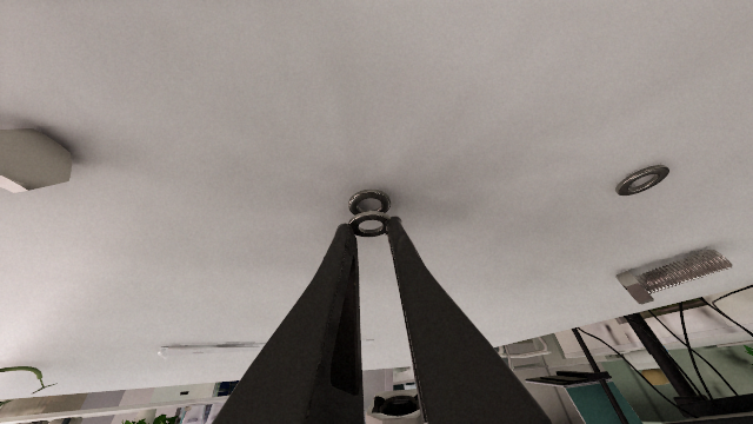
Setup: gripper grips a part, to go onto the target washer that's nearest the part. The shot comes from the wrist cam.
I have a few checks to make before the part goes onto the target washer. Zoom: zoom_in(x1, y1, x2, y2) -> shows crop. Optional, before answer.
zoom_in(310, 140, 430, 260)
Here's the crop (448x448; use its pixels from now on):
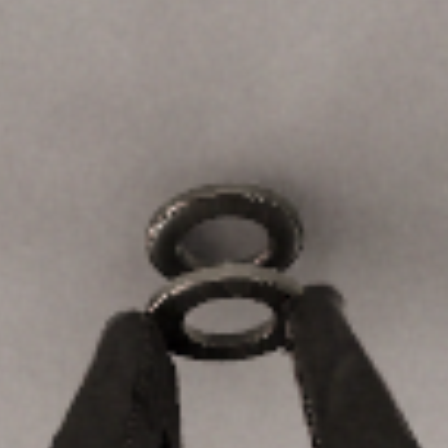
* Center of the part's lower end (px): [227, 310]
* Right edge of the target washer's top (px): [305, 240]
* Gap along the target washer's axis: 0.78 cm
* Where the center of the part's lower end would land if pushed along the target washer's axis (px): [223, 258]

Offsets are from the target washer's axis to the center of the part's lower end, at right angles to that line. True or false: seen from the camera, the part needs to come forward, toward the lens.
True

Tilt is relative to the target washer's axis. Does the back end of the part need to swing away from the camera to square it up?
No

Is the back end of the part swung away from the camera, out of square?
Yes

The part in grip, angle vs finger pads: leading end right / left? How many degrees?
Unclear from this view: somewhere between 21 degrees left and 41 degrees right. I'd look again from closer, or from another side.
